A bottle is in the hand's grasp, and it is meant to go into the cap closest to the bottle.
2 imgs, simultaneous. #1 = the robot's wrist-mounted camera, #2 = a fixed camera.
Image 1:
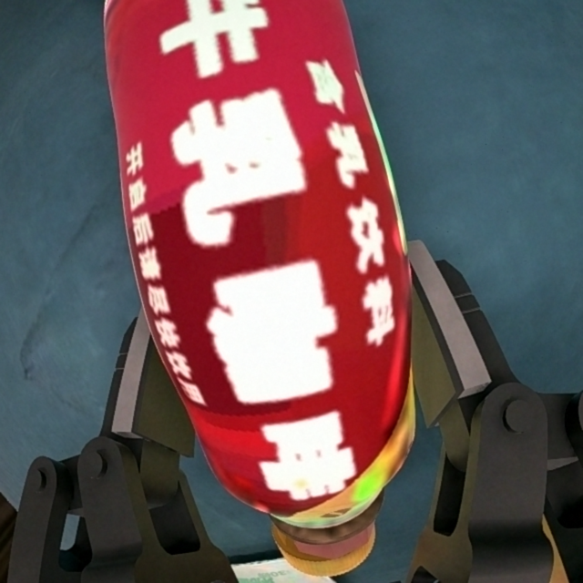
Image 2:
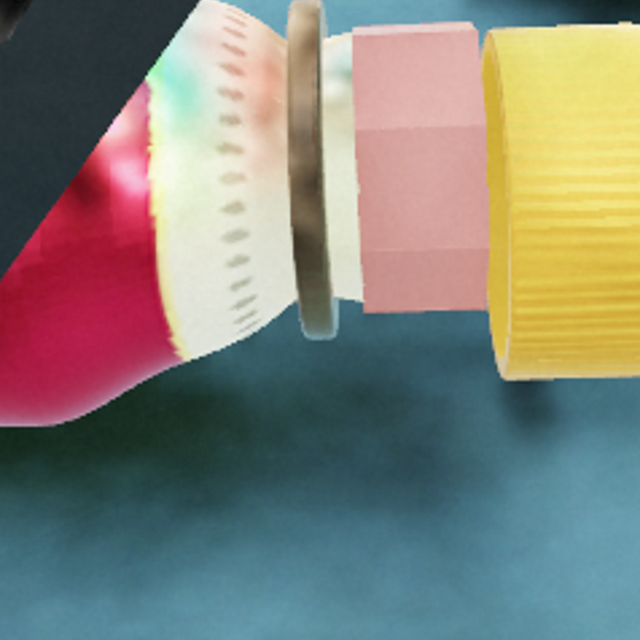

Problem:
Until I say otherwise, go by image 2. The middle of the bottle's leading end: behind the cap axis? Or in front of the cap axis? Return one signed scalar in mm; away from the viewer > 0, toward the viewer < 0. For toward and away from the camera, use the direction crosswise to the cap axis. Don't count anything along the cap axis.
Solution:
1.3
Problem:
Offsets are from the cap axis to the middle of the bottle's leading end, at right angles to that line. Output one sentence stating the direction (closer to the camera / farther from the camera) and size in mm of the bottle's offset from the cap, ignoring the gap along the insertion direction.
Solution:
The bottle is 1.3 mm farther from the camera.
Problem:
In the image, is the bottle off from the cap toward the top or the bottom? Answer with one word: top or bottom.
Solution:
top
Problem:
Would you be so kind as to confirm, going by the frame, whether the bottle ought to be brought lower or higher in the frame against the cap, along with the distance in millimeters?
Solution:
Lower, 4.5 mm
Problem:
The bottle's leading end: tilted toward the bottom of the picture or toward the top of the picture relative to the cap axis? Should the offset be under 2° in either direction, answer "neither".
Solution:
neither
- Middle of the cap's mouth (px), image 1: (321, 518)
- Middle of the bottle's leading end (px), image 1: (331, 522)
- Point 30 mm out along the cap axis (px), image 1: (306, 467)
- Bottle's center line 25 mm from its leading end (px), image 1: (321, 479)
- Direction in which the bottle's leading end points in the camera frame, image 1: [0.20, 0.96, 0.21]
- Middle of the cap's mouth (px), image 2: (493, 203)
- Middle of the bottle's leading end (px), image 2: (478, 161)
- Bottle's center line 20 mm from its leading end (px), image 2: (292, 169)
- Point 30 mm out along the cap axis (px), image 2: (212, 213)
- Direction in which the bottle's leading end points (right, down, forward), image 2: [1.00, -0.04, -0.08]
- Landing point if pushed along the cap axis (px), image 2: (490, 161)
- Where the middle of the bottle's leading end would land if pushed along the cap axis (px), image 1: (332, 524)
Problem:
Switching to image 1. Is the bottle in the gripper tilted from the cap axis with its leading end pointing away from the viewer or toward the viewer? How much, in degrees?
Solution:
0°
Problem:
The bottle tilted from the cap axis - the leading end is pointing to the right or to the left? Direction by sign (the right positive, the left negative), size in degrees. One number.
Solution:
0
